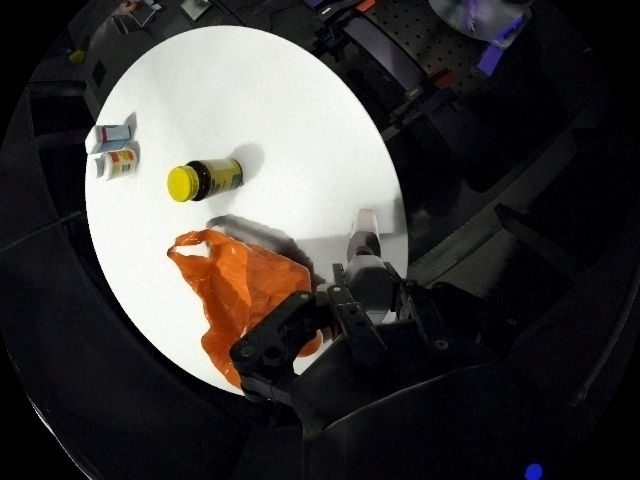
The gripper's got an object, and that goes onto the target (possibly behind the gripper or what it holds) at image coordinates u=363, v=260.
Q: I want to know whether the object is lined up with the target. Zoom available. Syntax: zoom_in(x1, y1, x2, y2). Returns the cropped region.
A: zoom_in(300, 230, 400, 330)
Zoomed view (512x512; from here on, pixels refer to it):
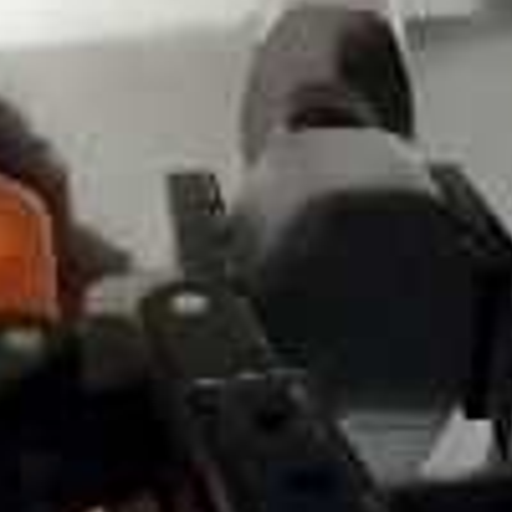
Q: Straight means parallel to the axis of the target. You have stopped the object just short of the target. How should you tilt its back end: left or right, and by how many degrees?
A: Left, 13°
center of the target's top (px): (323, 154)
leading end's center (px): (326, 281)
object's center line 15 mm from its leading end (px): (348, 337)
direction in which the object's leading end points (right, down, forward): [-0.01, -0.29, 0.96]
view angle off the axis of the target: 25°
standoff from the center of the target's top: 42 mm
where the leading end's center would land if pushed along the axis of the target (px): (337, 152)
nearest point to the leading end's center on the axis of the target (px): (310, 283)
